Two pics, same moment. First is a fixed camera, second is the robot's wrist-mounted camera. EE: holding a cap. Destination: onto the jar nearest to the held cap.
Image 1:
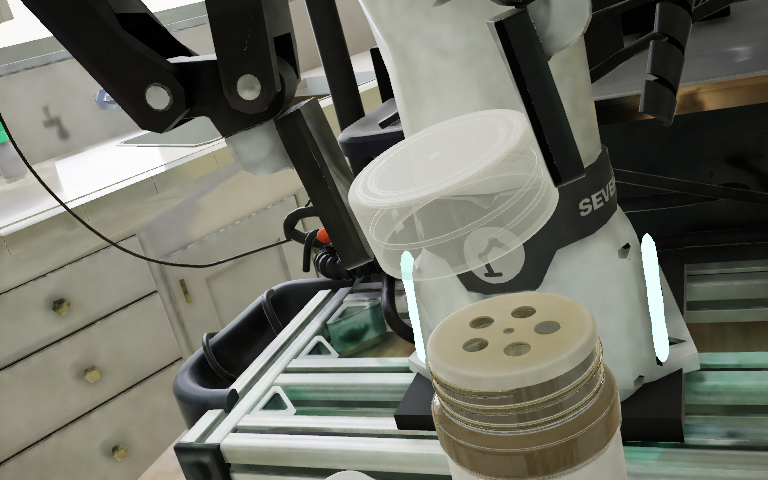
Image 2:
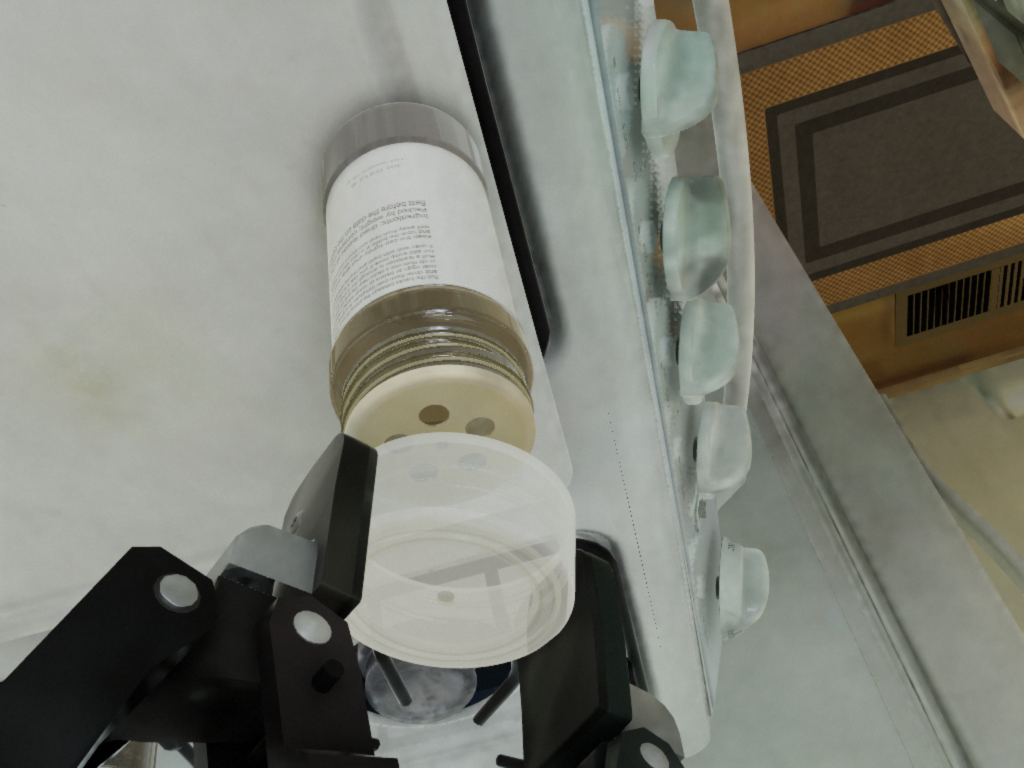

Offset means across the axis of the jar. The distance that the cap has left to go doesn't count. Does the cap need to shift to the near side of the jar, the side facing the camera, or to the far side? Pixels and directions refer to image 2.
far
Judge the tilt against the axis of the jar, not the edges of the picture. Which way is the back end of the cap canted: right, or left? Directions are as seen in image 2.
It's canted left.
